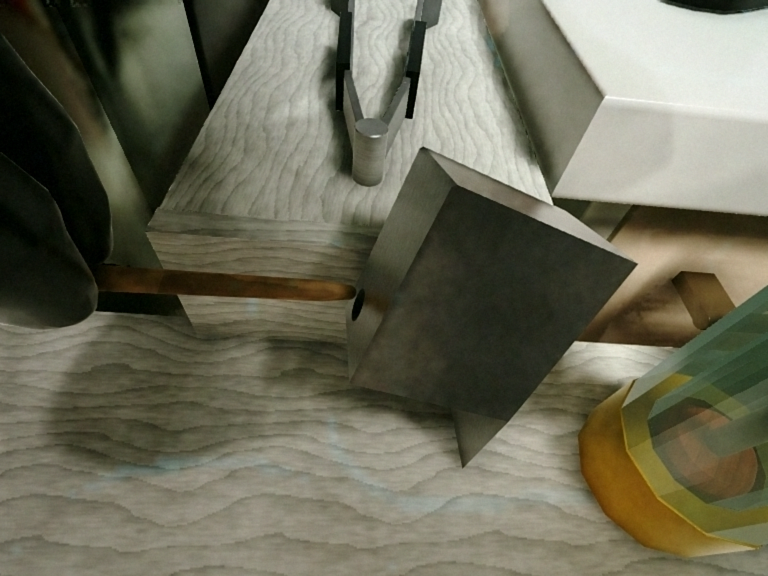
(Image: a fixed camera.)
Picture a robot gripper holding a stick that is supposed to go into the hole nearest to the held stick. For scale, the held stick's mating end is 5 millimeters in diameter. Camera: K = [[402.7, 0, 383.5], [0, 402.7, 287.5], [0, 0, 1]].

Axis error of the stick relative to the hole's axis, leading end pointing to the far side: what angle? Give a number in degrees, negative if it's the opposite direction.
5
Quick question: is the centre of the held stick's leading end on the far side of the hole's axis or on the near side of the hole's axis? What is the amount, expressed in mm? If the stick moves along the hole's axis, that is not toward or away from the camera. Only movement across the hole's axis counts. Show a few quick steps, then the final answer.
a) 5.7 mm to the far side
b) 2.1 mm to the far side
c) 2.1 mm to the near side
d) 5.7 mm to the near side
Leading end at (356, 292), hole at (358, 304)
Gap along the axis ≈ 0.8 mm
Pushed straight in, it lands at (359, 293)
Its miss has a component of 2.2 px to the far side
Scale that way ≈ 1.06 px/mm
Offset = 2.2 / 1.06 = 2.1 mm
Final answer: b
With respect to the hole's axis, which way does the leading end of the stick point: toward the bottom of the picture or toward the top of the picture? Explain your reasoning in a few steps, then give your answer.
Leading end at (356, 292)
50 mm back along its center line: (110, 278)
If it were straight, that would be at (128, 221)
The difference has a component of 58.6 px toward the bottom of the picture
At about 5.07 px/mm, that's 58.6 / 5.07 = 11.6 mm
Its tail end leans asin(11.6 / 50) = 13° that way, so its leading end points toward the top of the picture
Final answer: Up
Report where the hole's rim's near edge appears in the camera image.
(362, 306)
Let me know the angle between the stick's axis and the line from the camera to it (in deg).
71 deg
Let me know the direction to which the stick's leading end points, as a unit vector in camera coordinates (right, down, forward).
[0.92, 0.06, 0.39]
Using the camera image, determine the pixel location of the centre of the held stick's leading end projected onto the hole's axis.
(354, 303)
